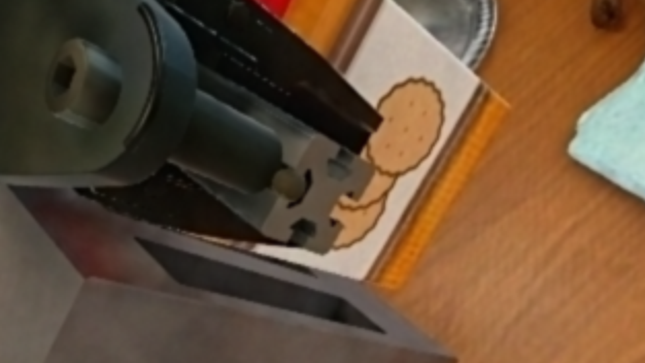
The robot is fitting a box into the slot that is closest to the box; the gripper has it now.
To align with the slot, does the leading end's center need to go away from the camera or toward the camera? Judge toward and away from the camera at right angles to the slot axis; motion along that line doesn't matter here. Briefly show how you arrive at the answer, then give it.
Leading end at (286, 249), slot at (279, 292)
Gap along the axis ≈ 10.0 mm
Pushed straight in, it lands at (263, 288)
Its miss has a component of 5.0 px toward the camera
Scale that way ≈ 1.06 px/mm
Offset = 5.0 / 1.06 = 4.7 mm
Final answer: Away
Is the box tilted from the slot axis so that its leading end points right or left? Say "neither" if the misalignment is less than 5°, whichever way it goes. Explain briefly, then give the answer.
Leading end at (286, 249)
30 mm back along its center line: (358, 116)
If it were straight, that would be at (363, 119)
The difference has a component of 5.3 px left
At about 5.07 px/mm, that's 5.3 / 5.07 = 1.0 mm
Its back end leans asin(1.0 / 30) = 2° that way, so its leading end points right
Final answer: neither
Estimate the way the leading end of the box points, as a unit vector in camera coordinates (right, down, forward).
[-0.46, 0.83, 0.32]
